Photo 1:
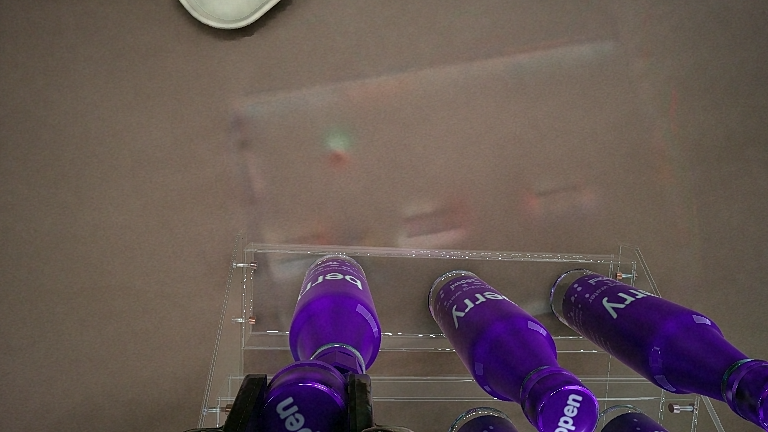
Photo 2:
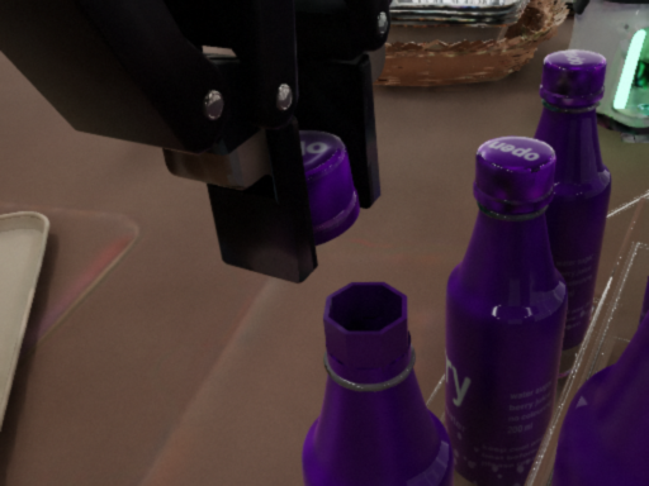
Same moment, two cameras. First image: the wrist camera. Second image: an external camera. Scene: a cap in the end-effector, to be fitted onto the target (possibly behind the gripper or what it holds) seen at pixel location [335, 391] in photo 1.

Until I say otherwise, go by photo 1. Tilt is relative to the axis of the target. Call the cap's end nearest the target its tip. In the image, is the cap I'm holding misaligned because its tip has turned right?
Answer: Yes
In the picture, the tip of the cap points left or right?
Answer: right
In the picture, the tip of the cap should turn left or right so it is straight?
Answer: left
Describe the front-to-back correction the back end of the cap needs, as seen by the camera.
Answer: Leaning away from the camera
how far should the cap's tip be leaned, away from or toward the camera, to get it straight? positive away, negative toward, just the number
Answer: -5°
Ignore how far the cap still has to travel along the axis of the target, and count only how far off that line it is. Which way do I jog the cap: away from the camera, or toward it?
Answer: away
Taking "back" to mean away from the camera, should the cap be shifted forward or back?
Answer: back
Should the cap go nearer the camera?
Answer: No
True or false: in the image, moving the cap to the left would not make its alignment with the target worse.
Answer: False
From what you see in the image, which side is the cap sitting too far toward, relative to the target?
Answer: The left
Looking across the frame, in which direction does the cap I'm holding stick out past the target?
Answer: To the left.
